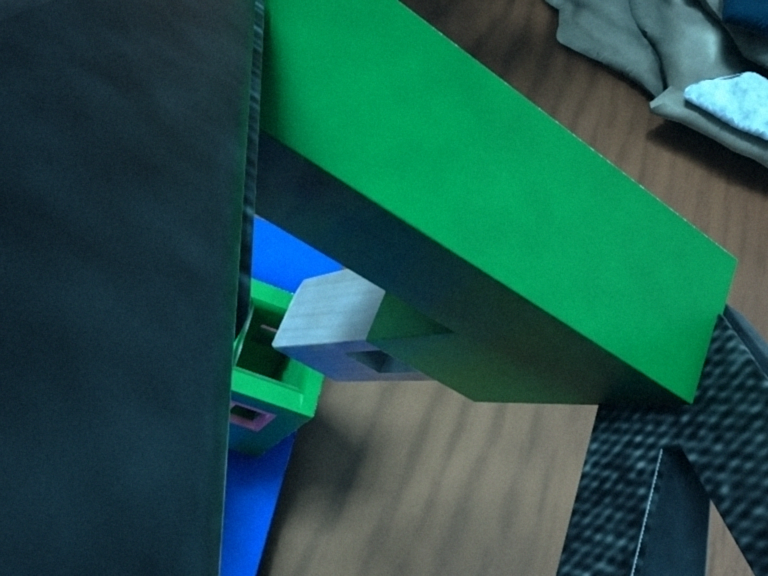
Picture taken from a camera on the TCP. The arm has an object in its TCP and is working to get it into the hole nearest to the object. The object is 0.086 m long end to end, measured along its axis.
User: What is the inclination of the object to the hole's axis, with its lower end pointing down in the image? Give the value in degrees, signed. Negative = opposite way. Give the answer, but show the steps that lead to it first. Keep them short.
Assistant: Lower end at [307, 332]
50 mm back along its center line: [459, 313]
If it were straight, that would be at [410, 224]
The difference has a component of 75.5 px down in the image
At about 6.71 px/mm, that's 75.5 / 6.71 = 11.3 mm
Its top leans asin(11.3 / 50) = 13° that way, so its lower end points up in the image
Answer: -13
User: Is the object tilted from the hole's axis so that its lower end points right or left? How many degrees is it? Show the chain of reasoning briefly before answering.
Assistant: Lower end at [307, 332]
50 mm back along its center line: [459, 313]
If it were straight, that would be at [410, 224]
The difference has a component of 53.7 px right
At about 6.71 px/mm, that's 53.7 / 6.71 = 8.0 mm
Its top leans asin(8.0 / 50) = 9° that way, so its lower end points left
Answer: left, 9°
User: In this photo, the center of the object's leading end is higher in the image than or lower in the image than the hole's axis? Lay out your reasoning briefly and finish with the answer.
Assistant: Lower end at [307, 332], hole at [277, 345]
Gap along the axis ≈ 30.0 mm
Pushed straight in, it lands at [267, 373]
Its miss has a component of 29.3 px down in the image
Scale that way ≈ 4.43 px/mm
Offset = 29.3 / 4.43 = 6.6 mm
Answer: lower
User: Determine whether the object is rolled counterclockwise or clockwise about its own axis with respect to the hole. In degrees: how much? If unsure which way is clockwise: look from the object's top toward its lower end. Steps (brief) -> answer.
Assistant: Across its lower end, its midline runs from [294, 360] to [319, 304]
Matched to the hole, that would run from [297, 361] to [317, 303]
So it's rolled about 5° clockwise
Answer: clockwise, 5°
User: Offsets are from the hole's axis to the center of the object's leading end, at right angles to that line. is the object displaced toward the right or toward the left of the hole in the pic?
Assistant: toward the left
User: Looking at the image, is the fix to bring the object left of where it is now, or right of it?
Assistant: The fix is to bring it right.
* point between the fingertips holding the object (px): [470, 191]
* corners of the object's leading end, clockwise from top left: [293, 290], [344, 318], [320, 374], [268, 346]
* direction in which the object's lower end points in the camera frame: [-0.49, 0.10, 0.86]
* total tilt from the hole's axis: 16°
